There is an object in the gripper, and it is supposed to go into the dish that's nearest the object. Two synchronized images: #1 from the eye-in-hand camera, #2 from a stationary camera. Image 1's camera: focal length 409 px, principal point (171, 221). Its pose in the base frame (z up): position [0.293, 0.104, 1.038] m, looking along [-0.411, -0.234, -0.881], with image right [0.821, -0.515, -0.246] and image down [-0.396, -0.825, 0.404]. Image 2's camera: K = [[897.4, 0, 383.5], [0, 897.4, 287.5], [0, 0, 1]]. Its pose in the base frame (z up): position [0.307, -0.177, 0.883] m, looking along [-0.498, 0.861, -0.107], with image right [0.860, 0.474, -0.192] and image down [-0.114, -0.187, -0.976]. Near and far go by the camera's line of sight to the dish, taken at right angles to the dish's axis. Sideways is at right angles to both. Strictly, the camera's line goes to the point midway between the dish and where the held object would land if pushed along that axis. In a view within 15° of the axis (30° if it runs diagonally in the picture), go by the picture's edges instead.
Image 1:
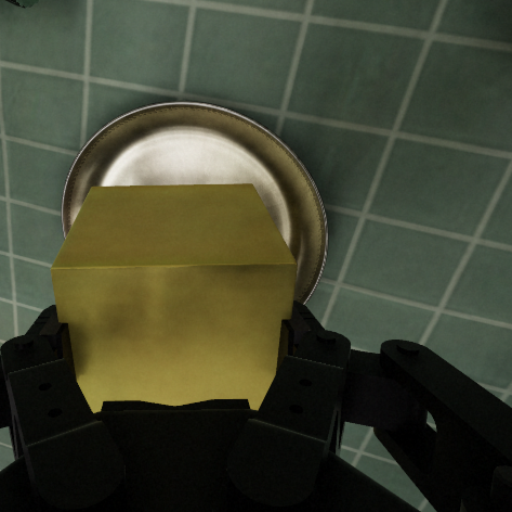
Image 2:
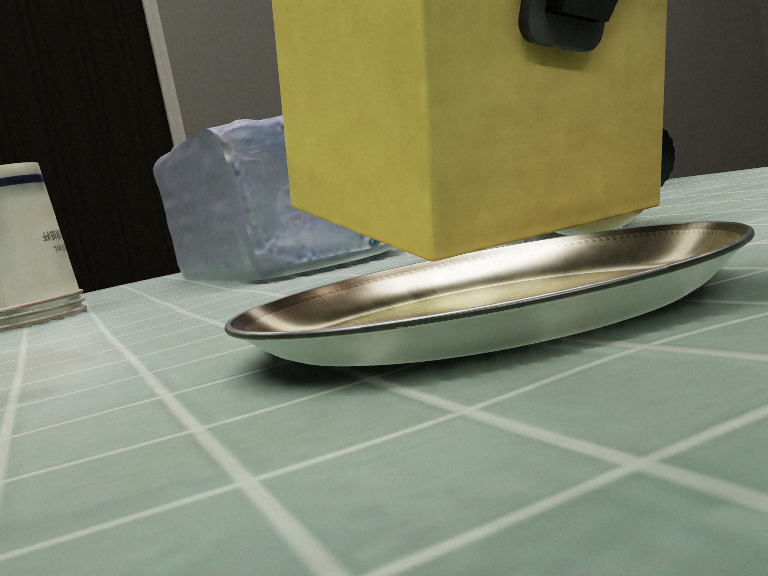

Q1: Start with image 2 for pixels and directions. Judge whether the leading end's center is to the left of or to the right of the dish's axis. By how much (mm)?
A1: 0.1 mm left
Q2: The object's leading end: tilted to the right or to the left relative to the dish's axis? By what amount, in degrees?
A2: 8° left
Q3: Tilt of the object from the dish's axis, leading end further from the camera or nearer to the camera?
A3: Further
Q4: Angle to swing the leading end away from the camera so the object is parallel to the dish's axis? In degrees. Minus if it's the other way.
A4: -12
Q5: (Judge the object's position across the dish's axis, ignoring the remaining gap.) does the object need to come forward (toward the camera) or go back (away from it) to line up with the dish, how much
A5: forward, 1.4 mm
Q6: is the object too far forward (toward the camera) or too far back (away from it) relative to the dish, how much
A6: too far back, 1.4 mm
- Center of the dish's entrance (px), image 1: (183, 240)
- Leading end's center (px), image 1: (172, 255)
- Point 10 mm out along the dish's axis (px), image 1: (179, 249)
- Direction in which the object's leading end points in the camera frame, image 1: [-0.01, -0.41, 0.91]
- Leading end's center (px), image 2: (466, 207)
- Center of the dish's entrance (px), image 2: (479, 273)
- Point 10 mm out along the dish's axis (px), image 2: (472, 236)
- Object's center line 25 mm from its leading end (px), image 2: (463, 113)
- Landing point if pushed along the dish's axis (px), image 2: (478, 272)
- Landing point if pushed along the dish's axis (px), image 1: (181, 238)
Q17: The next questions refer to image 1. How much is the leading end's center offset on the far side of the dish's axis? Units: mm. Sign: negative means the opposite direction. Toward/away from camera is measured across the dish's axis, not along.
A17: -0.2
